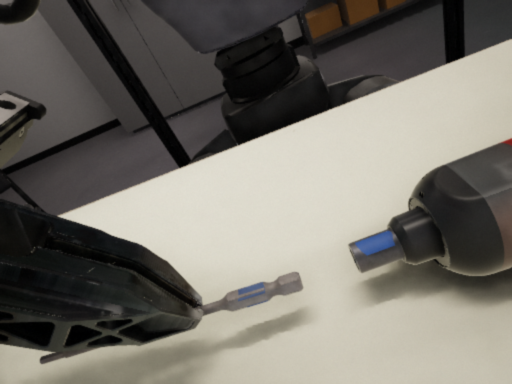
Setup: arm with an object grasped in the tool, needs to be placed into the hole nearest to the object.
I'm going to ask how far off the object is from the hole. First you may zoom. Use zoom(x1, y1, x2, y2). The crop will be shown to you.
zoom(180, 164, 400, 384)
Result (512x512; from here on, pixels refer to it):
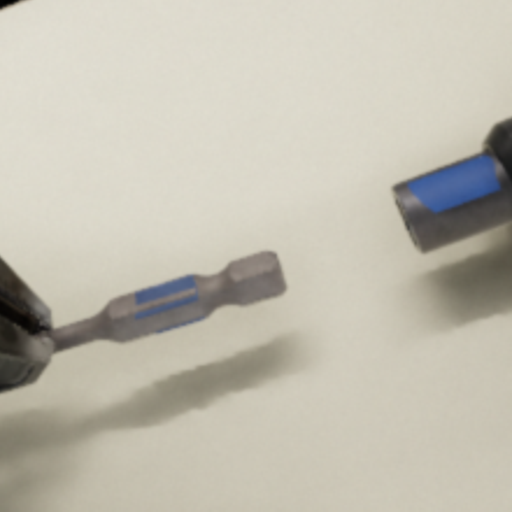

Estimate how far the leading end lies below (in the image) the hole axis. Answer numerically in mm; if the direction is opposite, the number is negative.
0.6

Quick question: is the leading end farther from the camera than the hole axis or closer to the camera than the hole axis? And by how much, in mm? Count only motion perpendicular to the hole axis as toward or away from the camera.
Unclear from this view: probably between 5.0 mm closer and 16.0 mm farther. I'd look again from closer, or from another side.
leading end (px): (281, 270)
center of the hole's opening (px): (405, 220)
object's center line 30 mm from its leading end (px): (89, 330)
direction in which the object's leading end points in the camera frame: [0.94, -0.32, -0.09]
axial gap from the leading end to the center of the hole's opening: 19.1 mm
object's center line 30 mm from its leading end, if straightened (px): (96, 338)
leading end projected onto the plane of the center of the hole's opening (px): (407, 224)
